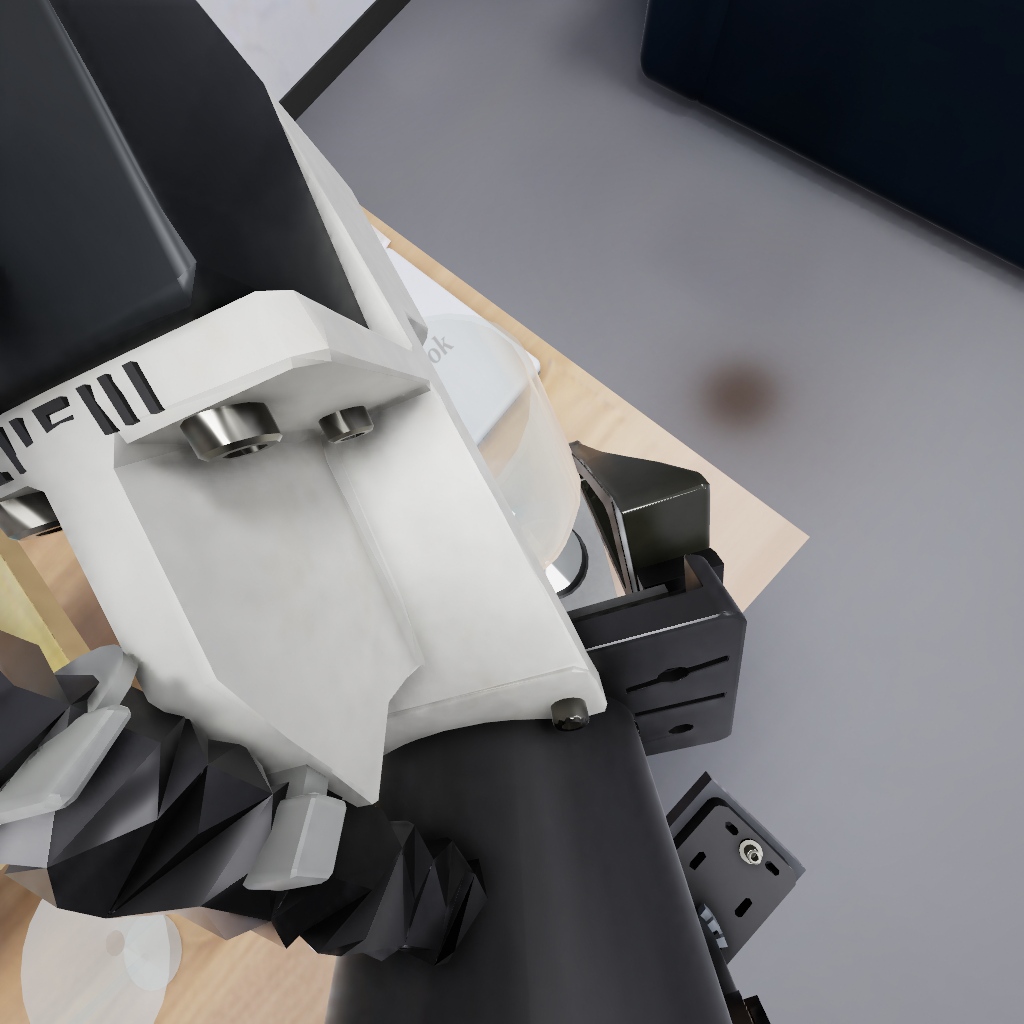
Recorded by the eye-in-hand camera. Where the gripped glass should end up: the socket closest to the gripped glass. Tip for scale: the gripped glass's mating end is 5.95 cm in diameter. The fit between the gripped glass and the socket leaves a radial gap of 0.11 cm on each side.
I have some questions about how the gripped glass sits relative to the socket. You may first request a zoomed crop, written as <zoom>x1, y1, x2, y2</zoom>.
<zoom>450, 480, 600, 630</zoom>
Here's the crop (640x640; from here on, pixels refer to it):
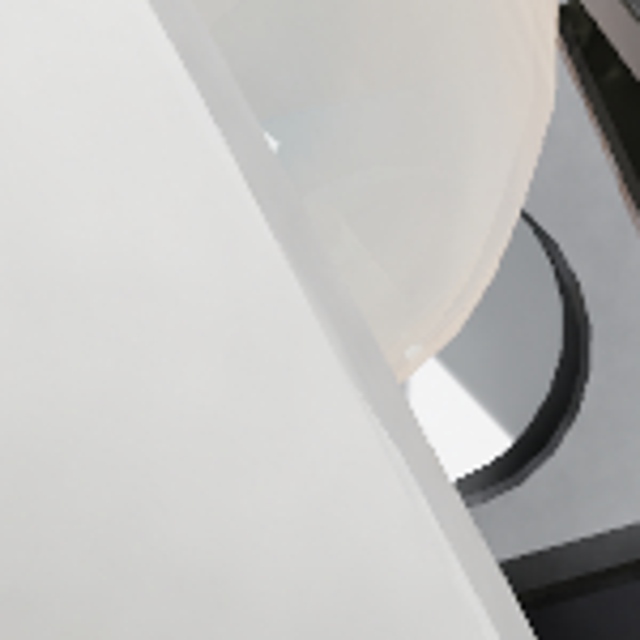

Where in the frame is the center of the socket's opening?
(420, 342)

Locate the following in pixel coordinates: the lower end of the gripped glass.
(396, 322)

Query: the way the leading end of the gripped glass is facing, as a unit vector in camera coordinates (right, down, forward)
[0.24, 0.30, 0.92]

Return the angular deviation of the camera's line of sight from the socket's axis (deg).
2.2

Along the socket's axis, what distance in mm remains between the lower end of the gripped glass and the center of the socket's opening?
Hard to tell from nearly end-on: roughly 0 to 18 mm. A side view would settle it.

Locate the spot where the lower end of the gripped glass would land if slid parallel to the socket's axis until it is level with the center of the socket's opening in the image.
(397, 323)

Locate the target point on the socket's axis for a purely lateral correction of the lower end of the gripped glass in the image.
(419, 341)

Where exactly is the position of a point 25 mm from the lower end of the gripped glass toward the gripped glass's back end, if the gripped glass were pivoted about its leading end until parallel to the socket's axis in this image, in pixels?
(388, 317)

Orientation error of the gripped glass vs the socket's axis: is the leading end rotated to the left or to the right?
Right

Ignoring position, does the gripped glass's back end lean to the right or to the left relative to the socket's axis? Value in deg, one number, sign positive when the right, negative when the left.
-6.3

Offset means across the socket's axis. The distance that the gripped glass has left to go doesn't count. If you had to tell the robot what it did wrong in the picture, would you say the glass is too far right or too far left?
I'd say it's too far left.

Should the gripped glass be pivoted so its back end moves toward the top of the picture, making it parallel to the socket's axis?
No

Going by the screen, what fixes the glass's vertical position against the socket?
Bring it lower

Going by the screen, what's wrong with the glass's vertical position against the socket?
It's high
